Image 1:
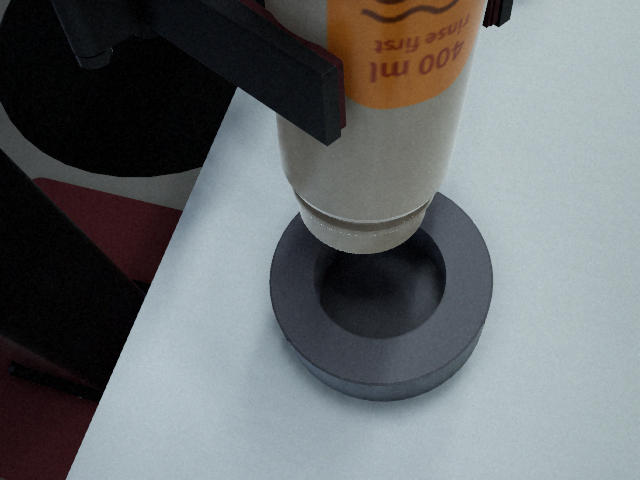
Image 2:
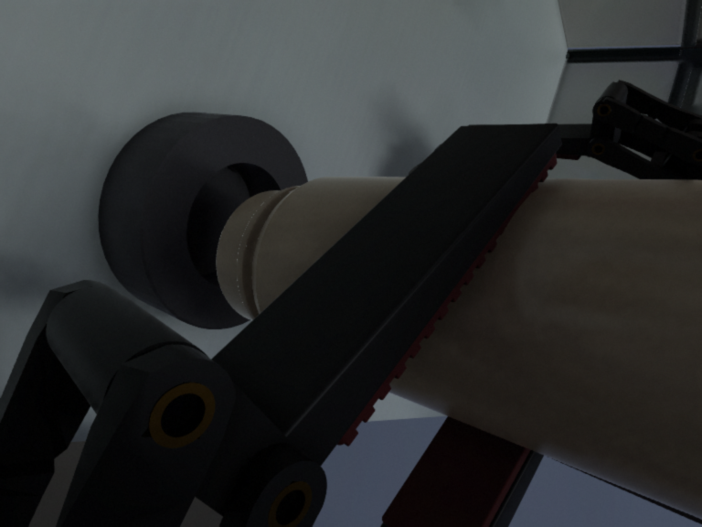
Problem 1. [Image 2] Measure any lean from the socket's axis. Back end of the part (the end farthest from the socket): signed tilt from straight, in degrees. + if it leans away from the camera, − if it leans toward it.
-9°
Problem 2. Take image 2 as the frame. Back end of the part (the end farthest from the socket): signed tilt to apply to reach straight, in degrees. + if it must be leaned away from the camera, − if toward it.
9°
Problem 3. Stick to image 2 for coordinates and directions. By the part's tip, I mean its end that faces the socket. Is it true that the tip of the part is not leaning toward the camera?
Yes
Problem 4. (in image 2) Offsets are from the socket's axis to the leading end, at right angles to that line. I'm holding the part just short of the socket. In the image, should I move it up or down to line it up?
up
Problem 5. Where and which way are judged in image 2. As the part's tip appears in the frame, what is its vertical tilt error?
Tip tilted down
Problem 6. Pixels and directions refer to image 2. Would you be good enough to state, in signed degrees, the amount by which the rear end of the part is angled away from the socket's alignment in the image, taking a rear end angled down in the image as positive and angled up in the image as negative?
-4°
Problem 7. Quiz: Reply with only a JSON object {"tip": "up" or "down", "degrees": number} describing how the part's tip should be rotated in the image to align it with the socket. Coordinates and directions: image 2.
{"tip": "up", "degrees": 4}
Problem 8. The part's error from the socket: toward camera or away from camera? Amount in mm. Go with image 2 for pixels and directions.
Toward camera, 14.2 mm.
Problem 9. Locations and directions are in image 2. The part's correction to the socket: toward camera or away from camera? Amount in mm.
Away from camera, 14.2 mm.
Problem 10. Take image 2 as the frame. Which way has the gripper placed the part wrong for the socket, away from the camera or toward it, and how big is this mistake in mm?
Toward the camera, 14.2 mm.
